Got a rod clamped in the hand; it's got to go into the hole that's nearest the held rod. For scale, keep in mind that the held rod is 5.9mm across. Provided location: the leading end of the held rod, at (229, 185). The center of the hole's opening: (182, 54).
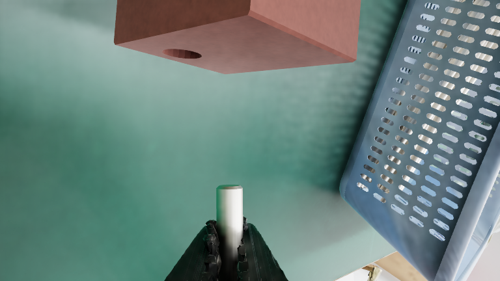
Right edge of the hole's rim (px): (202, 56)
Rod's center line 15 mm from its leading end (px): (229, 251)
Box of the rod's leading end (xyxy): [216, 184, 242, 186]
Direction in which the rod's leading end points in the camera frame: [-0.01, -1.00, 0.02]
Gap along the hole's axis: 28.9 mm
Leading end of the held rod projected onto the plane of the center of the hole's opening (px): (239, 59)
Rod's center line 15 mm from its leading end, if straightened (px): (224, 251)

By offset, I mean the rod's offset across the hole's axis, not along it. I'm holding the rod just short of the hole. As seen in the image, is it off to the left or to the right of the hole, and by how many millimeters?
To the right, 13.0 mm

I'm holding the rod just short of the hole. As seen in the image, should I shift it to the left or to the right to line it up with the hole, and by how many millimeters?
To the left, 13.0 mm

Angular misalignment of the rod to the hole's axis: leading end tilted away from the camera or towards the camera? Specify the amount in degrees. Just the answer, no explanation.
1° away

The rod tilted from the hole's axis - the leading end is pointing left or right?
Left
